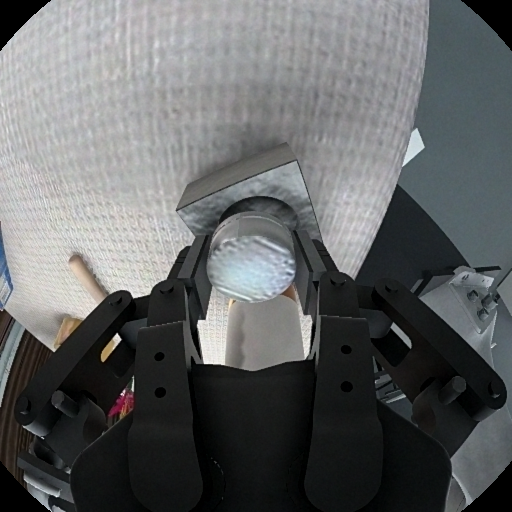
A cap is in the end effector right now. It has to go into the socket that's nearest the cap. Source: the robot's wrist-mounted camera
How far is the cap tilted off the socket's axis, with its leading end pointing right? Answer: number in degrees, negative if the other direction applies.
0

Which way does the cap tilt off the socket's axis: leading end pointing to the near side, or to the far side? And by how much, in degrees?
Far side, 7°

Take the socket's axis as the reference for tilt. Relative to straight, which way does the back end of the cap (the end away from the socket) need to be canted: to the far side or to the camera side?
Far side

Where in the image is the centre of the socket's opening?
(259, 233)

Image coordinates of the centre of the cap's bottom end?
(252, 248)

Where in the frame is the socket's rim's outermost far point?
(260, 262)

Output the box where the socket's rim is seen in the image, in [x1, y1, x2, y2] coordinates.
[216, 195, 300, 262]

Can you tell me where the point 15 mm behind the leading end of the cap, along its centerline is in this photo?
(252, 267)

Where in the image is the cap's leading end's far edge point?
(254, 278)

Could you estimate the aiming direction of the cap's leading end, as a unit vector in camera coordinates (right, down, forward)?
[-0.03, -0.61, 0.79]

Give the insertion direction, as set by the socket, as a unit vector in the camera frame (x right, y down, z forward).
[-0.04, -0.69, 0.72]

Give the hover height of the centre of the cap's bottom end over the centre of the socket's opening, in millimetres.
12.2 mm

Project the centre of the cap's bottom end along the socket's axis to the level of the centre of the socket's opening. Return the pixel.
(251, 232)

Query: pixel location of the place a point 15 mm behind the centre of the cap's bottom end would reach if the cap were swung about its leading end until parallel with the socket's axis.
(253, 270)

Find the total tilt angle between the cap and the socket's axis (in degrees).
7°
